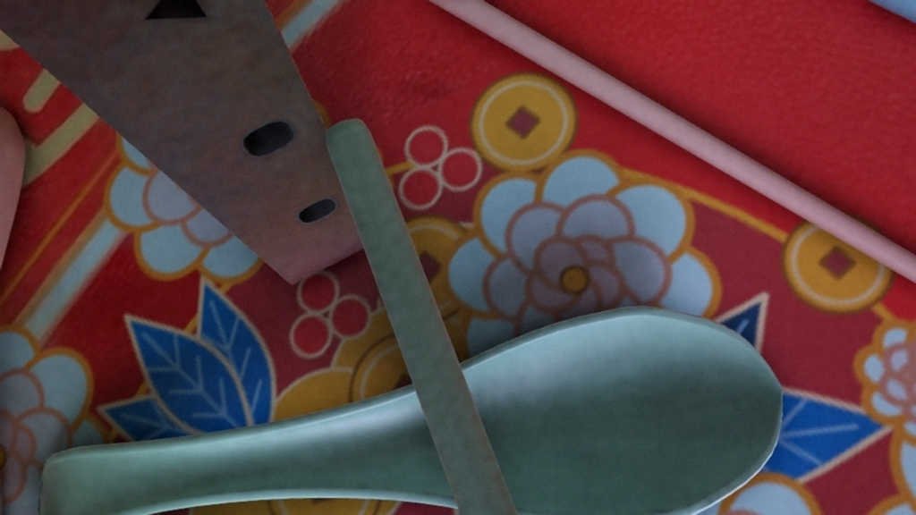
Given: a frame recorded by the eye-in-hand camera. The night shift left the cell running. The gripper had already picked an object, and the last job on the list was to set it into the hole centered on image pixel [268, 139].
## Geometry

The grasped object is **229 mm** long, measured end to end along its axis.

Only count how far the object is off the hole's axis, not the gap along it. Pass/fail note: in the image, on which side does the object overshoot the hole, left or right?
Right

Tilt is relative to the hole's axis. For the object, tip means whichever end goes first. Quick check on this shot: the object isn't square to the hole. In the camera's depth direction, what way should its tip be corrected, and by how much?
Away from the camera, 2.4°

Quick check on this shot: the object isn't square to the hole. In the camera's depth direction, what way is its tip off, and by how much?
Toward the camera, 2.4°

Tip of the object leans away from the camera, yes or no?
No

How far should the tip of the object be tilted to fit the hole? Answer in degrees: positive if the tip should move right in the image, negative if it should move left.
-7.0°

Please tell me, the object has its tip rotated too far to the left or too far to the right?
Too far to the right.

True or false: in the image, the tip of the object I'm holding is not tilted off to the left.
True

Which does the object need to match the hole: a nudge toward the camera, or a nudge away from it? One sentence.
It needs a nudge away from the camera.
